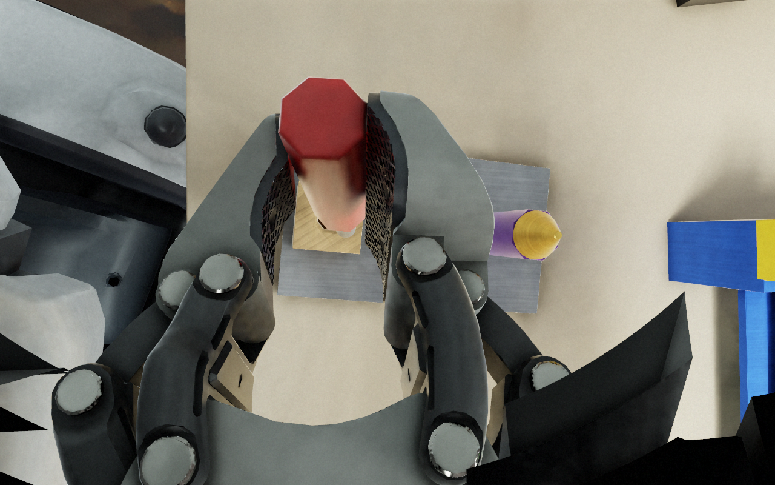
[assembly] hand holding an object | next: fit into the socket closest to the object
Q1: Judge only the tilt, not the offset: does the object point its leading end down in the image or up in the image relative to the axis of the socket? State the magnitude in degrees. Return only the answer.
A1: down, 11 degrees

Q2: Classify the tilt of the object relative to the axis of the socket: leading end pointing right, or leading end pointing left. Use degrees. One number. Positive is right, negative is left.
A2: 8

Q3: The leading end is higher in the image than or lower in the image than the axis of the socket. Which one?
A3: lower

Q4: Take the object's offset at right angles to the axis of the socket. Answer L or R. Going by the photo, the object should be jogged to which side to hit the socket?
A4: L
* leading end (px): (345, 228)
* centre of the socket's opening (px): (329, 217)
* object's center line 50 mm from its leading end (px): (339, 199)
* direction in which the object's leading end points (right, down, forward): [-0.04, 0.16, 0.99]

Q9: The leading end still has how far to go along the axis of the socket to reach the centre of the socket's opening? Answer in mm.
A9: Unclear from nearly end-on: probably 1 to 26 mm. A look from the side would help.
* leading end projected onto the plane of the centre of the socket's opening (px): (342, 228)
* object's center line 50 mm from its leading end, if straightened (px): (362, 227)
